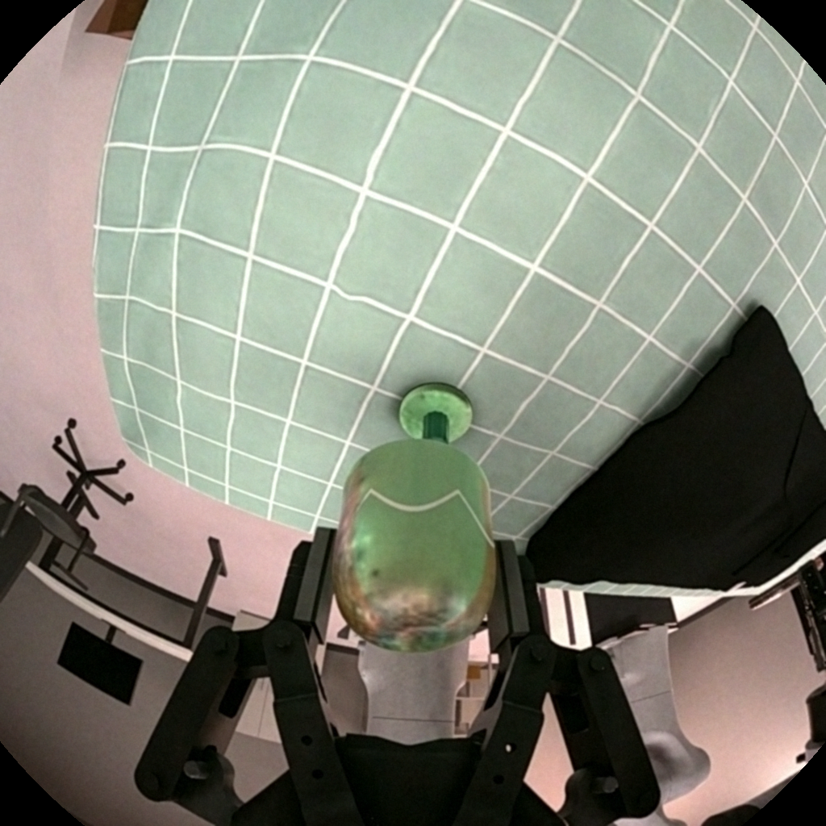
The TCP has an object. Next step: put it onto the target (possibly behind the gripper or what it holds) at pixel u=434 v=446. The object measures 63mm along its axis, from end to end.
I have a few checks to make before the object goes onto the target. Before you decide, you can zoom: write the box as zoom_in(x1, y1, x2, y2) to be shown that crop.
zoom_in(250, 400, 540, 690)
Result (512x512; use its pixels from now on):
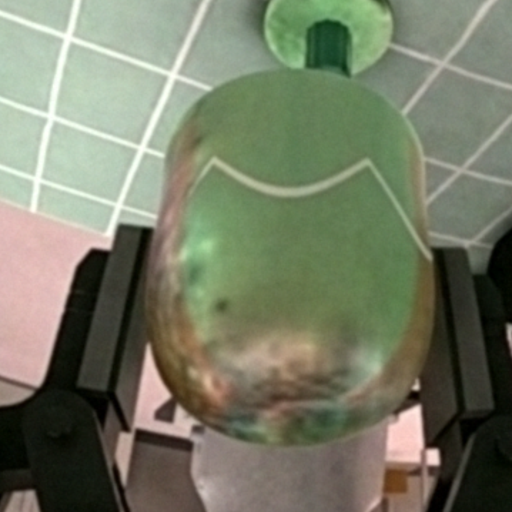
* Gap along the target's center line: 35.9 mm
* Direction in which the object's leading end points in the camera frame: [0.02, -0.45, 0.89]
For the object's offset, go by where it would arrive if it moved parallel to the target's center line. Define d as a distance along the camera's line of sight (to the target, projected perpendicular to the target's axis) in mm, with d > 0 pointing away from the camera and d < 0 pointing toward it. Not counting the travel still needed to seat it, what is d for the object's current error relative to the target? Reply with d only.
-4.4
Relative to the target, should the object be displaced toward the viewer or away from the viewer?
Away from the viewer
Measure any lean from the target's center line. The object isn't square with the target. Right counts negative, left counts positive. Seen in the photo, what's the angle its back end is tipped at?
-2°
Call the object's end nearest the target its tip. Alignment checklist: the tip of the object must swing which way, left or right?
right
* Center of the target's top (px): [326, 82]
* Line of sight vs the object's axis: 40°
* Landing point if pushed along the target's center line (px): [301, 69]
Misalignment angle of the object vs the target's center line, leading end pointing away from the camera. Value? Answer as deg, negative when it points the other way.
13
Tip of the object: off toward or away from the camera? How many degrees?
Away, 13°
